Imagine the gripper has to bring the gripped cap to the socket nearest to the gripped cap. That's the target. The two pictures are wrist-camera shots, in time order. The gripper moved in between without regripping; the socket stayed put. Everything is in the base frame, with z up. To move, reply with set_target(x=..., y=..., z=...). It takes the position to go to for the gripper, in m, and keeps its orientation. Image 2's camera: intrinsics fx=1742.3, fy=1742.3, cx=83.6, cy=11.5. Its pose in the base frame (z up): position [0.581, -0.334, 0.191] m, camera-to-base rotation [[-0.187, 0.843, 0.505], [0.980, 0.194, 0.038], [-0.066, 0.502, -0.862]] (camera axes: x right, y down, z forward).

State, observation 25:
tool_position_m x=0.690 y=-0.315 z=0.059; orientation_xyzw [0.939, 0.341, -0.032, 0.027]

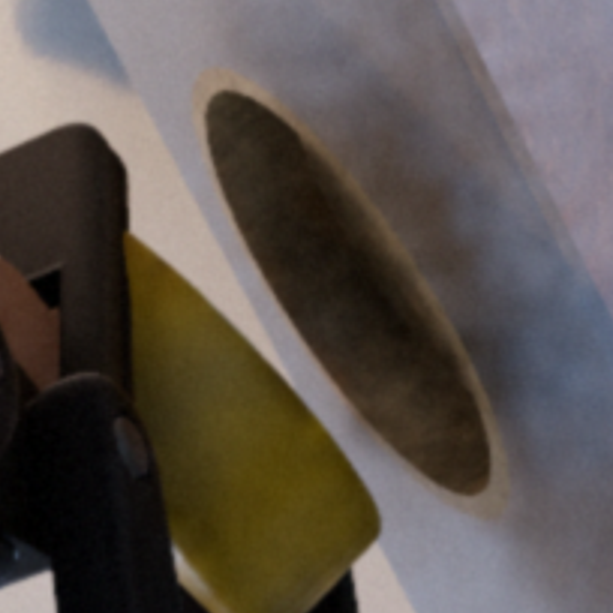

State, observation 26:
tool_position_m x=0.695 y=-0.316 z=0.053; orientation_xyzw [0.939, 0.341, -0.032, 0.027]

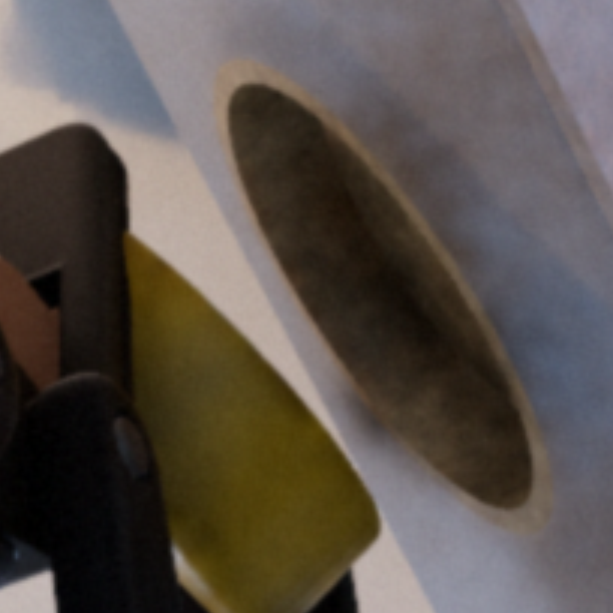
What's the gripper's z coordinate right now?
0.053
